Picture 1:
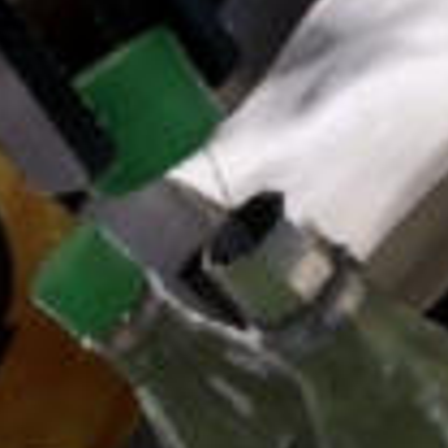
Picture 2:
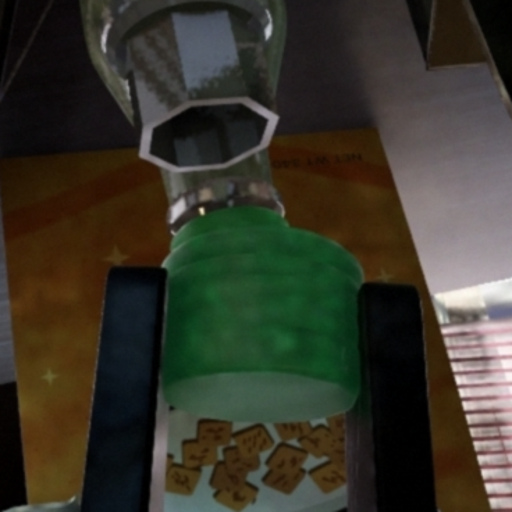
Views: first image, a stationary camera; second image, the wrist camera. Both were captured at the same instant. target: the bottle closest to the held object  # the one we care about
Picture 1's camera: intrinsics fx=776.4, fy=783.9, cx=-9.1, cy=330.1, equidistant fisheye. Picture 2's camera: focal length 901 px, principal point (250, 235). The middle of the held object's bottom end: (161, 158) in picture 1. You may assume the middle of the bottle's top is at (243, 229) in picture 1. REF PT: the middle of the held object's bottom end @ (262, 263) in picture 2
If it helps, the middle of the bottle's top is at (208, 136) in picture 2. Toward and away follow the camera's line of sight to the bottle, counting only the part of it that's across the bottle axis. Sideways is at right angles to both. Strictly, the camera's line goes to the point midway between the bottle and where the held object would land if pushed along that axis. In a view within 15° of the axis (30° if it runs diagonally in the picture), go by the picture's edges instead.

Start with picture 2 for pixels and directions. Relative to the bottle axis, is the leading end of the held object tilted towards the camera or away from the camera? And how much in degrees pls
away, 3°

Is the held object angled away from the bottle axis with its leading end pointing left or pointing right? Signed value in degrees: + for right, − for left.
12

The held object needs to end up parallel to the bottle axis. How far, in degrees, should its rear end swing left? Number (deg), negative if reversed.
-12

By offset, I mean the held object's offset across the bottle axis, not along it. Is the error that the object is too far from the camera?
No

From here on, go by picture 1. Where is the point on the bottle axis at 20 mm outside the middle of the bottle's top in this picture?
(168, 152)

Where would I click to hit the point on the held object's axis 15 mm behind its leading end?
(111, 82)

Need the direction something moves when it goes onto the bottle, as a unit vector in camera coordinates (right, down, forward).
[0.74, 0.61, 0.28]

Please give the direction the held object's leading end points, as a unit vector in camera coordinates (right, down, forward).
[0.59, 0.76, 0.27]

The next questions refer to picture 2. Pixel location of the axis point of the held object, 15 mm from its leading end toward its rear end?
(259, 375)

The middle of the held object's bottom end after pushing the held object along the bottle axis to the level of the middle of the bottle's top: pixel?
(231, 123)

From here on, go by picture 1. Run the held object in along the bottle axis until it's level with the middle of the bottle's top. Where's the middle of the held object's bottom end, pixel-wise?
(244, 242)

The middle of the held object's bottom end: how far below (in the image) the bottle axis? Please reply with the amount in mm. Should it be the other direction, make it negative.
1.5

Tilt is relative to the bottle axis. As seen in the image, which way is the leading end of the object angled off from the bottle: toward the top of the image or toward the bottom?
bottom
